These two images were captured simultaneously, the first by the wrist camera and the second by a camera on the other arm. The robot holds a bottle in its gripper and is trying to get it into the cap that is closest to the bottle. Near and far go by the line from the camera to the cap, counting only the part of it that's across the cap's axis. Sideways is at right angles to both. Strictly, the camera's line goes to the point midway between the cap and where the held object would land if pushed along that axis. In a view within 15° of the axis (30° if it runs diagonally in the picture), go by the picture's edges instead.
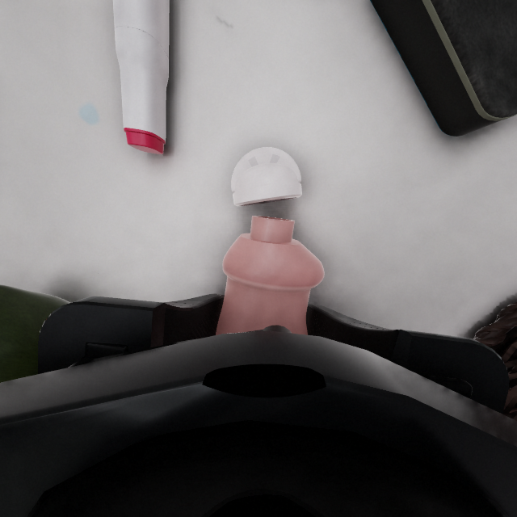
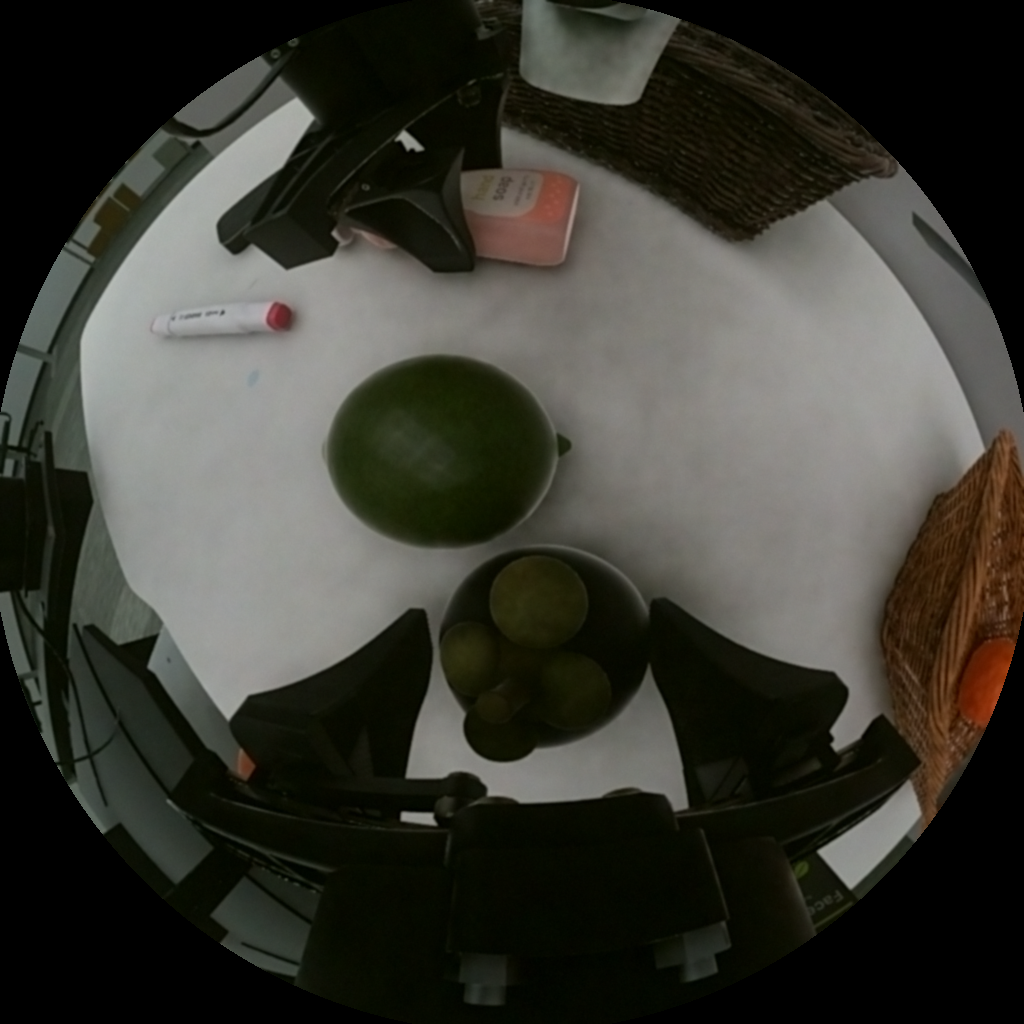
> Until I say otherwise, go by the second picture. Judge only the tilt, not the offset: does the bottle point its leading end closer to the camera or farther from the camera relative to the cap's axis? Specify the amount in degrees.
farther, 12°
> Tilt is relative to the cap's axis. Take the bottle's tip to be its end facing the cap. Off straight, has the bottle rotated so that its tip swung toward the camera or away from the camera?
Away from the camera
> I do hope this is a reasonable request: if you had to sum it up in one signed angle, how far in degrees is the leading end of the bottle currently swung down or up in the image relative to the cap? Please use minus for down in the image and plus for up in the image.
+8°
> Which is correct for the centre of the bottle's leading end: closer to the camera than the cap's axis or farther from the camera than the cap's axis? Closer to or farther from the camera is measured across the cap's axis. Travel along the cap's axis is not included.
farther
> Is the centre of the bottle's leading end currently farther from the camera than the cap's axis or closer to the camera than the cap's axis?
farther
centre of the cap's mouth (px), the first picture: [267, 201]
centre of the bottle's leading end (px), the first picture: [273, 218]
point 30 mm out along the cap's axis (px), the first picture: [275, 268]
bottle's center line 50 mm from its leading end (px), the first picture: [260, 316]
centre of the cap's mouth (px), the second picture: [344, 219]
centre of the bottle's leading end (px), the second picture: [357, 216]
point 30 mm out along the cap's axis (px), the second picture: [397, 206]
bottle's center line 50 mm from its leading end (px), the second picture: [446, 212]
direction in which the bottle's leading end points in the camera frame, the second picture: [-0.97, -0.22, 0.05]
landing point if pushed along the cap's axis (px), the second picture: [345, 219]
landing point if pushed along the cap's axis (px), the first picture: [271, 201]
